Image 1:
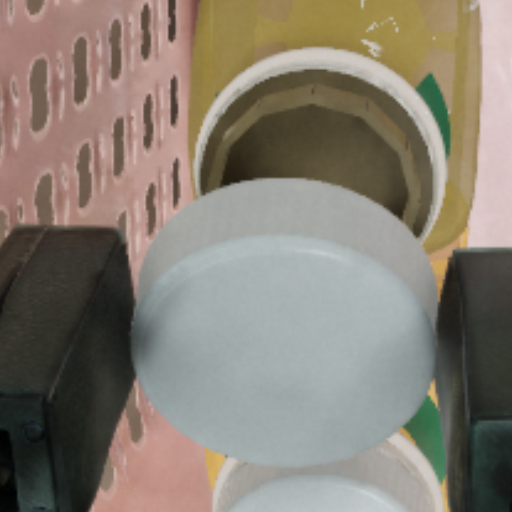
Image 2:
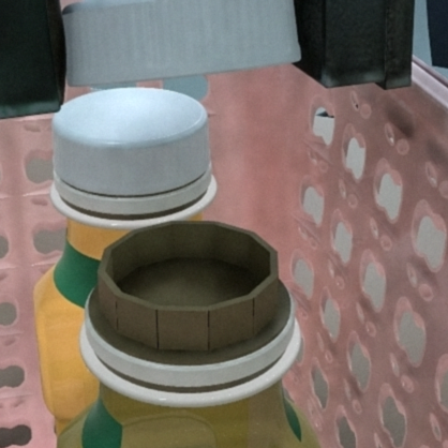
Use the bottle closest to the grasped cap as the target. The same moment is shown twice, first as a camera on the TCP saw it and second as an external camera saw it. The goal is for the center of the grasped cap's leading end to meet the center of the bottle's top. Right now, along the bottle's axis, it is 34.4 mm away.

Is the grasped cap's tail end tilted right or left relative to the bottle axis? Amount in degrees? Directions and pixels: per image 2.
6° left

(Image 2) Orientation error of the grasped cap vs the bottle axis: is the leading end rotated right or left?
Right

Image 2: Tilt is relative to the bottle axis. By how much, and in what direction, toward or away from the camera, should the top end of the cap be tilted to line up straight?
17° toward the camera

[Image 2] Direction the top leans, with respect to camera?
Away from the camera.

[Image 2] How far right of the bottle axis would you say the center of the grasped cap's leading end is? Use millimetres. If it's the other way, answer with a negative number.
-0.3

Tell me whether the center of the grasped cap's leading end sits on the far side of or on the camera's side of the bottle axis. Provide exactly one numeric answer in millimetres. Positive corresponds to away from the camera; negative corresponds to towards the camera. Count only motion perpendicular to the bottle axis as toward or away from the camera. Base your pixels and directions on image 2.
+3.4
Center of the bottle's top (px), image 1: (311, 200)
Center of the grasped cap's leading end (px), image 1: (287, 300)
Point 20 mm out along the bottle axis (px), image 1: (299, 241)
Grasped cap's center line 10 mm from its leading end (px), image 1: (283, 350)
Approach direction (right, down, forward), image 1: [0.09, -0.12, 0.99]
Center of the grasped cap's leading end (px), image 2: (184, 73)
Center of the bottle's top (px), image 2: (189, 260)
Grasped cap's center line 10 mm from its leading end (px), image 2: (177, 12)
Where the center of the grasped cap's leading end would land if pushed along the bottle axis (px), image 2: (187, 251)
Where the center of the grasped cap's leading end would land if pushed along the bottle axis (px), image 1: (309, 221)

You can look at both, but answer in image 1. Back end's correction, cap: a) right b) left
b

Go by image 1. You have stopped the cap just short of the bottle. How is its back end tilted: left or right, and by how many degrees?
Right, 7°
